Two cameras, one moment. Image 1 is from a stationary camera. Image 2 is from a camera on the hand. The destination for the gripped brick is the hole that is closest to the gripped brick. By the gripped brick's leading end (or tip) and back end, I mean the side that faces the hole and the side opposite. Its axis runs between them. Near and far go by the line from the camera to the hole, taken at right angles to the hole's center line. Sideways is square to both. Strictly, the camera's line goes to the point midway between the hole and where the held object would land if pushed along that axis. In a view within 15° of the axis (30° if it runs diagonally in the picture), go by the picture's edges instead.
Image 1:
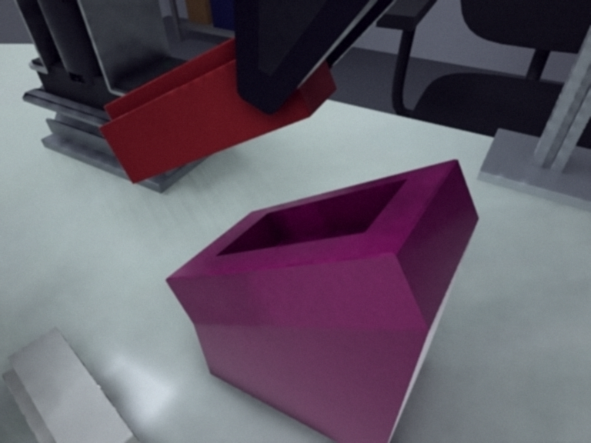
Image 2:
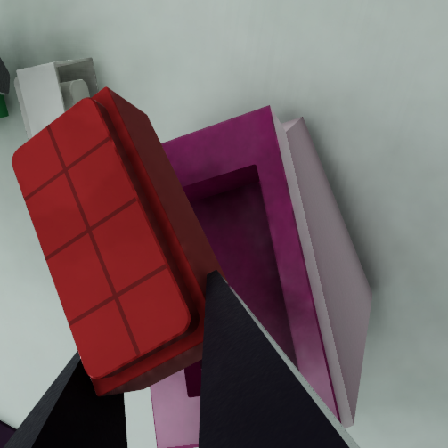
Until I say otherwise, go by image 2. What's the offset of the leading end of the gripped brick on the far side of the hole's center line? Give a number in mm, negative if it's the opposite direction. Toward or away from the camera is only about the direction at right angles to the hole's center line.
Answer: +9

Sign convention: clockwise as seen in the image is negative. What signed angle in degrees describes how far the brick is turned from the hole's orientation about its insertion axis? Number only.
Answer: 15

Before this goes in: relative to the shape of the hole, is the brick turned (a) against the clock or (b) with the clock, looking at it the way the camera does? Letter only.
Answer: a

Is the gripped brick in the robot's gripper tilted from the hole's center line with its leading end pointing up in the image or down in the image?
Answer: up
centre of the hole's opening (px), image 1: (304, 220)
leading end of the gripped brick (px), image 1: (233, 137)
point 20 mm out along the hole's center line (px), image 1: (278, 168)
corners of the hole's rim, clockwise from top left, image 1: (214, 256), (267, 212), (408, 178), (364, 232)
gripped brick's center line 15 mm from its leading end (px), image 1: (211, 91)
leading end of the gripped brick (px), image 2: (144, 245)
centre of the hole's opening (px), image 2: (223, 277)
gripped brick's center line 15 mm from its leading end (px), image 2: (112, 236)
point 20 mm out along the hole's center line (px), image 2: (197, 264)
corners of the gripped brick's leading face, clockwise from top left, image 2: (58, 177), (146, 113), (252, 332), (141, 390)
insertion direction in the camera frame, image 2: [0.43, 0.25, 0.87]
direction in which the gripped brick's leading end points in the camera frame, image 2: [0.46, 0.16, 0.87]
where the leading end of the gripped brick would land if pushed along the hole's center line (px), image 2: (197, 271)
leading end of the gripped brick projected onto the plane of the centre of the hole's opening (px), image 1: (284, 233)
